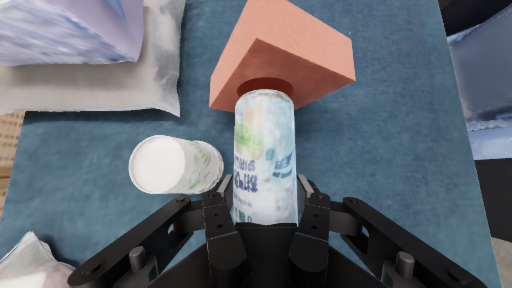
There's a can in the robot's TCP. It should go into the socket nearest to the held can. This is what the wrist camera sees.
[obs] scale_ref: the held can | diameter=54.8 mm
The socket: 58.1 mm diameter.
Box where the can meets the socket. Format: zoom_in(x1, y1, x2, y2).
zoom_in(80, 8, 360, 288)
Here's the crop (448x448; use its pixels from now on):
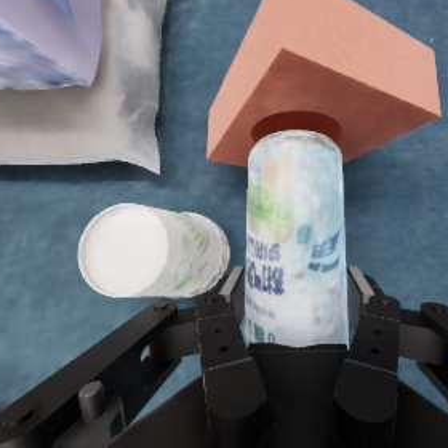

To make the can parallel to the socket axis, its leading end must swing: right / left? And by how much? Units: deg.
0°

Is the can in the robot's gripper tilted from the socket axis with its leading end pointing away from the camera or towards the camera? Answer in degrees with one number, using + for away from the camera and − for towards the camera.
0

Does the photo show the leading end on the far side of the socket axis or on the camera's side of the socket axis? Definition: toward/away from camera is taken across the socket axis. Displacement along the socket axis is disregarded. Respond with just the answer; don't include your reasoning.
camera's side

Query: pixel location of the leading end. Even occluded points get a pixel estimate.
(294, 149)

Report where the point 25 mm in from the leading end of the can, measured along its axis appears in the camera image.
(295, 189)

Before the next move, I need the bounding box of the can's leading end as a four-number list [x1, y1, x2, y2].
[254, 129, 336, 163]

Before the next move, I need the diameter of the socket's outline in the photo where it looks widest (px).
92

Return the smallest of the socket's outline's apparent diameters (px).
44

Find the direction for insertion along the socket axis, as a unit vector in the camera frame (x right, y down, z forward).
[0.00, -0.99, 0.17]

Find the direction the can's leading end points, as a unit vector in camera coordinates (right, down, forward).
[0.00, -0.99, 0.17]

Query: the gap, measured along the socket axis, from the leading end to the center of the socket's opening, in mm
12.6

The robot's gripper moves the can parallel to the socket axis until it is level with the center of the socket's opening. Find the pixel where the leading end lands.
(294, 129)
